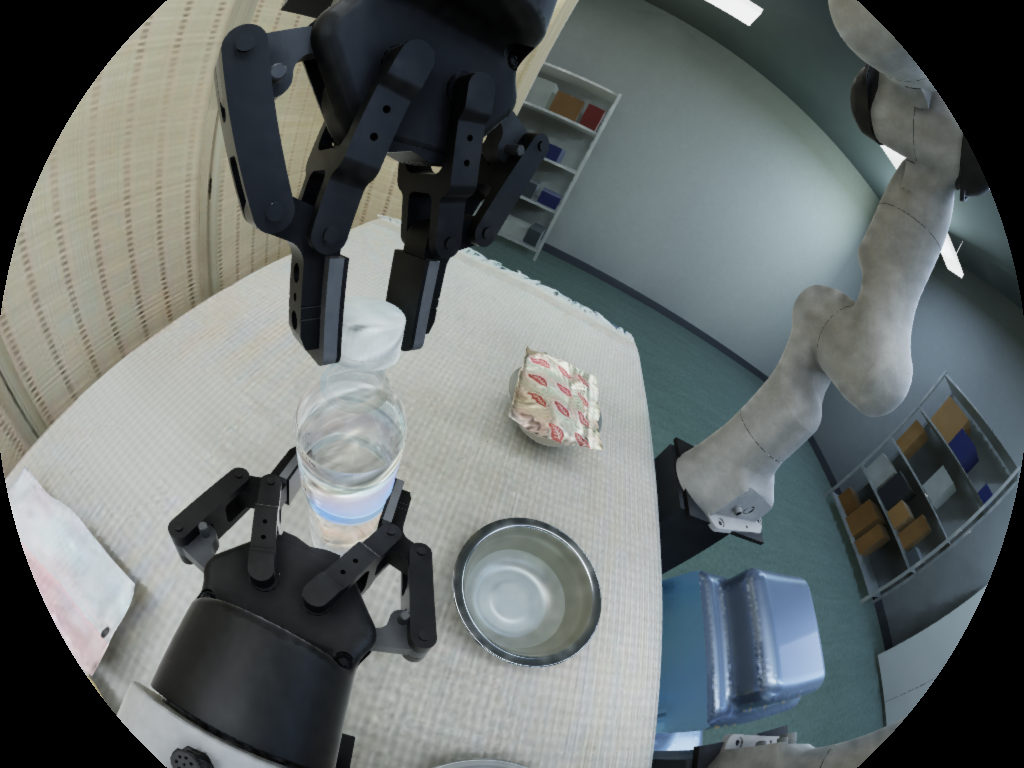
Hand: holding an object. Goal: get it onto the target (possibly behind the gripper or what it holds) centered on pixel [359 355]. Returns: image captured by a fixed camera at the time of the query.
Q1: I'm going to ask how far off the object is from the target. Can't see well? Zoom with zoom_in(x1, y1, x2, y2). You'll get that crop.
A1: zoom_in(290, 280, 430, 420)
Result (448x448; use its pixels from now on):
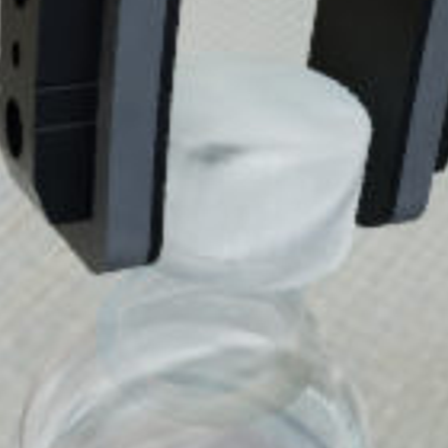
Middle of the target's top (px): (221, 242)
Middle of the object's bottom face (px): (230, 221)
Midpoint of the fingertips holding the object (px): (238, 167)
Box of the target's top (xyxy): [124, 180, 315, 311]
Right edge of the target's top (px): (317, 257)
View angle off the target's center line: 49°
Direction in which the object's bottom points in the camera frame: [-0.32, 0.82, 0.48]
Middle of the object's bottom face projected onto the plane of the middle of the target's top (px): (225, 253)
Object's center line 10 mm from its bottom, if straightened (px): (241, 156)
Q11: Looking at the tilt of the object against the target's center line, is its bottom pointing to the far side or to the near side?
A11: Near side
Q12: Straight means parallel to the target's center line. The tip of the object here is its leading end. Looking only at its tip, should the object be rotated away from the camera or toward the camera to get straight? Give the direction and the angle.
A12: Away from the camera, 10°
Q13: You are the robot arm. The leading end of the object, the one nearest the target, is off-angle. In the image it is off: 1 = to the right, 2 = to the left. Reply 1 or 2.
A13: 1
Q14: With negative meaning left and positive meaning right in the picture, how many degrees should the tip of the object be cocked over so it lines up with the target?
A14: -2°
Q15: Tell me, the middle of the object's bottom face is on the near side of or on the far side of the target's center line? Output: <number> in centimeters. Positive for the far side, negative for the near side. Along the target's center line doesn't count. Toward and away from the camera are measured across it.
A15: -0.20
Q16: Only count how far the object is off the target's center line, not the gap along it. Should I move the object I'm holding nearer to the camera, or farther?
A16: I should move it farther.
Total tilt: 10°
